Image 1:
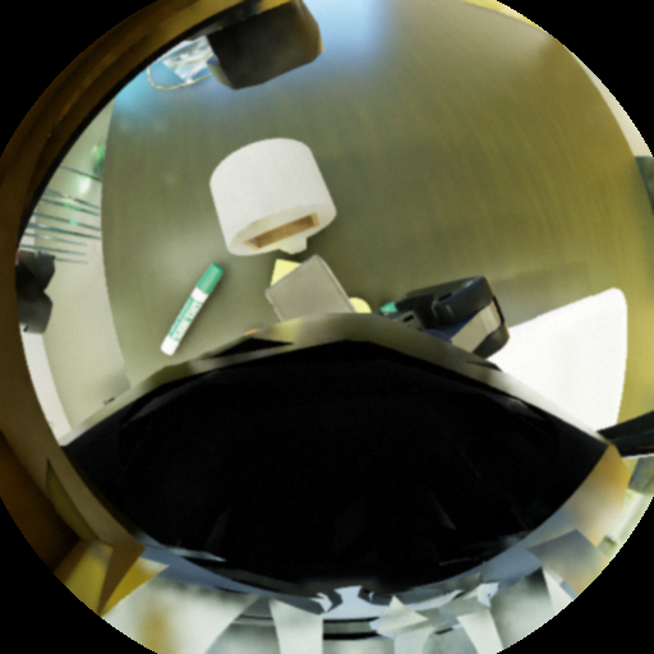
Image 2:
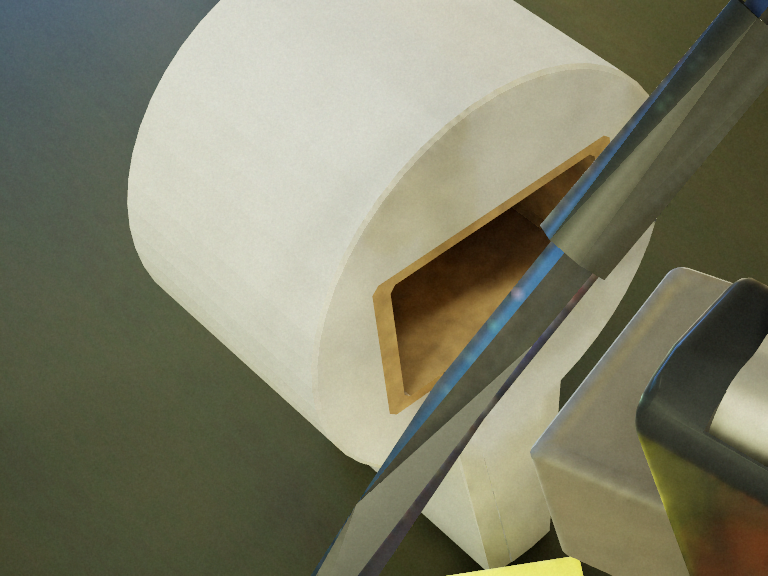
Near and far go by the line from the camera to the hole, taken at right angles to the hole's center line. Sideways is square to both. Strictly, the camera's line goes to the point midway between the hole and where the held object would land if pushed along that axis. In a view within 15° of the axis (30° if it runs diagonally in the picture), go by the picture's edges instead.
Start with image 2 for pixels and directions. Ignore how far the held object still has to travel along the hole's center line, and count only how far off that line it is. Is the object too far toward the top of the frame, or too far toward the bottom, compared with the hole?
Too far toward the bottom

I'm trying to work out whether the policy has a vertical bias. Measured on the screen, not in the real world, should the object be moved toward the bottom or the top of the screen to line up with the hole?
Top

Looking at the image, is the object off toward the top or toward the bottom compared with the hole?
It's off toward the bottom of the image.

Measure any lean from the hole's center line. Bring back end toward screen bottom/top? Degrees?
Toward screen bottom, 15.0°

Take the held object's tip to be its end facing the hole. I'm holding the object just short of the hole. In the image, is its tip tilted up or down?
Down

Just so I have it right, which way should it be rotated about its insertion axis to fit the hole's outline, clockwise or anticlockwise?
Clockwise

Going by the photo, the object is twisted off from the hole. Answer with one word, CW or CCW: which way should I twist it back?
CW

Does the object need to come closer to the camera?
Yes.
